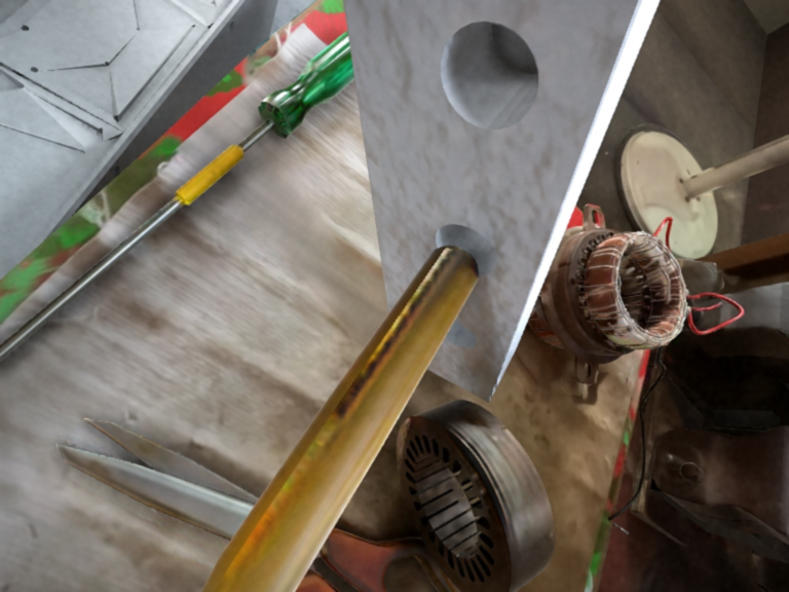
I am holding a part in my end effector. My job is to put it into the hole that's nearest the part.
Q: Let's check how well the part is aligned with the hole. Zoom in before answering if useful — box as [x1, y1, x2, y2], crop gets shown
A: [280, 190, 560, 470]
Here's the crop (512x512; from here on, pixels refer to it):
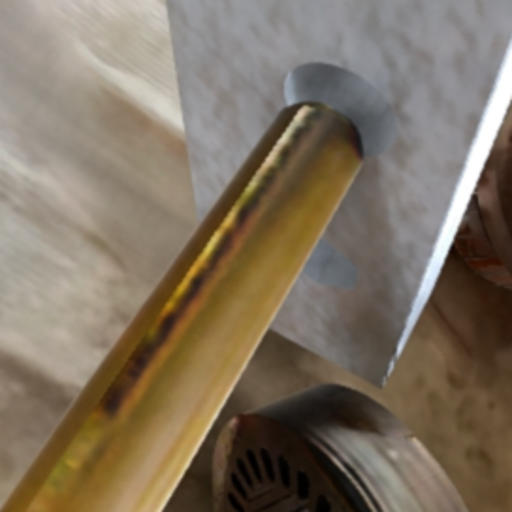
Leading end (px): (325, 130)
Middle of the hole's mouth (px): (338, 111)
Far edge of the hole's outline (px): (318, 141)
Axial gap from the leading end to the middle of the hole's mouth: 0.2 cm
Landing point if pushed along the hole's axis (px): (330, 123)
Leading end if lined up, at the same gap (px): (333, 118)
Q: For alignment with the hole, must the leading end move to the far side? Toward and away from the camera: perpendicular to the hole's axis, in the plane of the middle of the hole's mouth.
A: No
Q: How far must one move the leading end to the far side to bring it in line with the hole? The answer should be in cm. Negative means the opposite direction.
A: -0.5
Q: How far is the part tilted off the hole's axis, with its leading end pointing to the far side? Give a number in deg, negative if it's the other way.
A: 0
